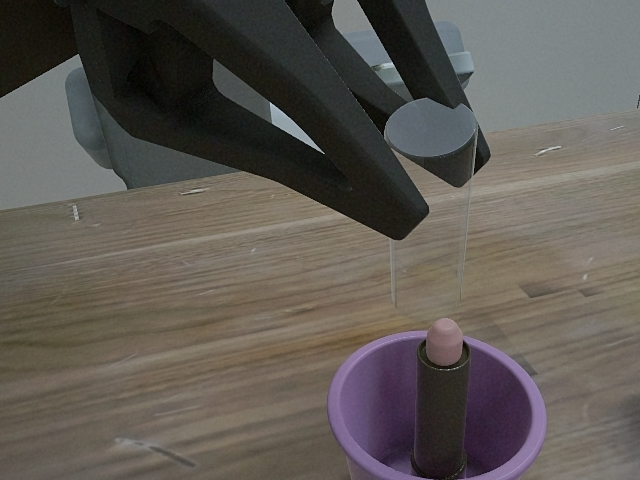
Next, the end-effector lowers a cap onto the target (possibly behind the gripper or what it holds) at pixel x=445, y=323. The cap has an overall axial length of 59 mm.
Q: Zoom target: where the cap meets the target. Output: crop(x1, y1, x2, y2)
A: crop(300, 150, 530, 380)
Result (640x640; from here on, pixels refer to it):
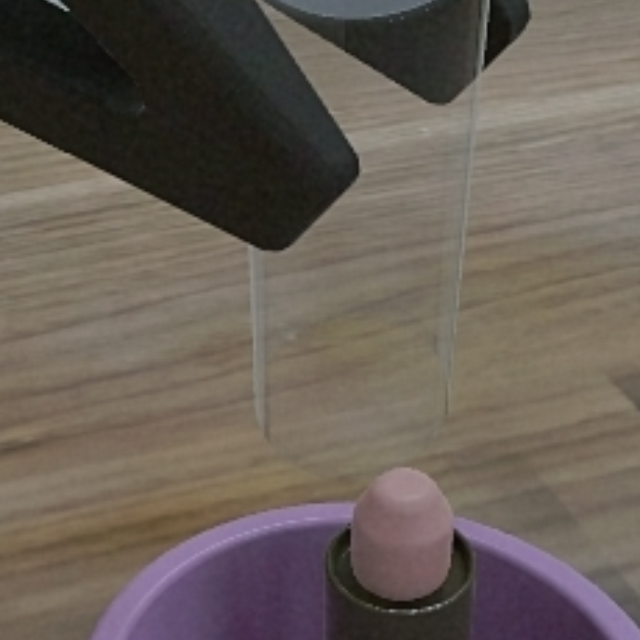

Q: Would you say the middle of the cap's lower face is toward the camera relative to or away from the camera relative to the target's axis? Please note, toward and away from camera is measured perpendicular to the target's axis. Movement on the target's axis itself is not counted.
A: away

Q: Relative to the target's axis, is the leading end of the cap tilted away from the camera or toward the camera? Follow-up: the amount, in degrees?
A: away, 20°

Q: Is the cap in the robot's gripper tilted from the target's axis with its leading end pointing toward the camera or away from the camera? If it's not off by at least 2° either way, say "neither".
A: away

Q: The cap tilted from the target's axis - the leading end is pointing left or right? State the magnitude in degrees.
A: 0°

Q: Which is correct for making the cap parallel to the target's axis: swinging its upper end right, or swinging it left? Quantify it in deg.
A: 0°
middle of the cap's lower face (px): [351, 394]
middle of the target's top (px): [404, 483]
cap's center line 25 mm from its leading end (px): [354, 237]
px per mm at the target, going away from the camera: 6.3
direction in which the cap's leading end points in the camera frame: [0.13, 0.63, 0.76]
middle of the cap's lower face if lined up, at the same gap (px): [407, 430]
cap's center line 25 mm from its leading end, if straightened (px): [356, 176]
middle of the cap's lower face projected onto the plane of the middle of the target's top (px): [350, 446]
